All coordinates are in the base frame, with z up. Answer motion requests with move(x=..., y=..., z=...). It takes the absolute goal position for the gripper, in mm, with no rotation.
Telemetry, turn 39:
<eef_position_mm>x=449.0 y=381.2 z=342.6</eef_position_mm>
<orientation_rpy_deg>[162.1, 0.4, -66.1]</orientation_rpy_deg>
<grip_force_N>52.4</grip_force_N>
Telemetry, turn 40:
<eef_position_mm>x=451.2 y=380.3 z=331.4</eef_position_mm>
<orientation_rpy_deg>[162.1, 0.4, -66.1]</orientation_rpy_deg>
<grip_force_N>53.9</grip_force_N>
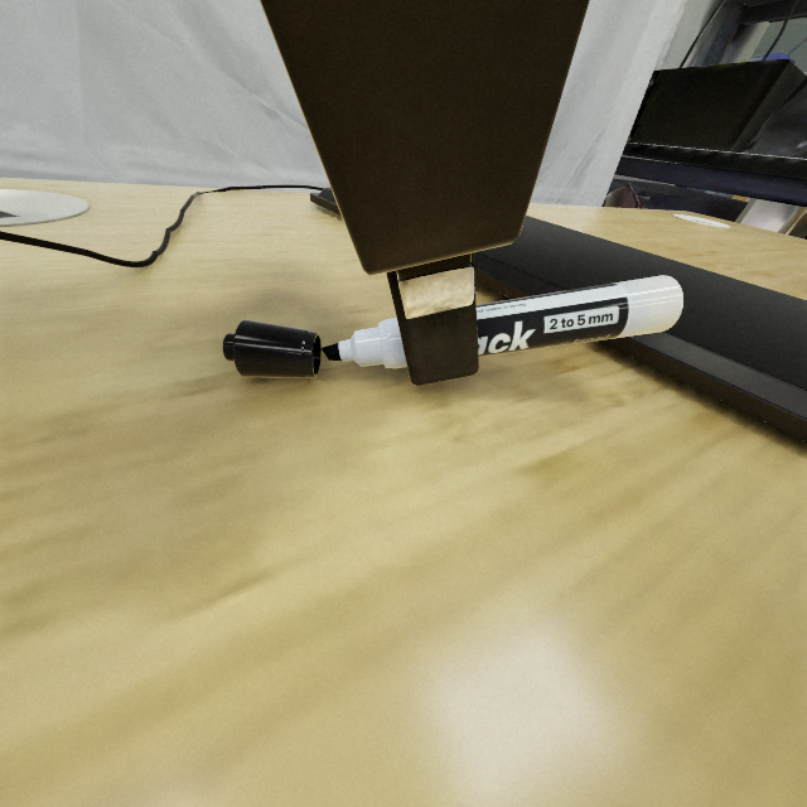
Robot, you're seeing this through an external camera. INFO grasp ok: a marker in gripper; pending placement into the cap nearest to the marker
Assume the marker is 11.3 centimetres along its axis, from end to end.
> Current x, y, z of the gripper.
x=451.2 y=380.3 z=331.4
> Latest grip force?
53.9 N
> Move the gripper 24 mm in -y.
move(x=451.2, y=356.3, z=331.4)
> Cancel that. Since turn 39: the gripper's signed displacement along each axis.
x=2.2 y=-0.9 z=-11.2
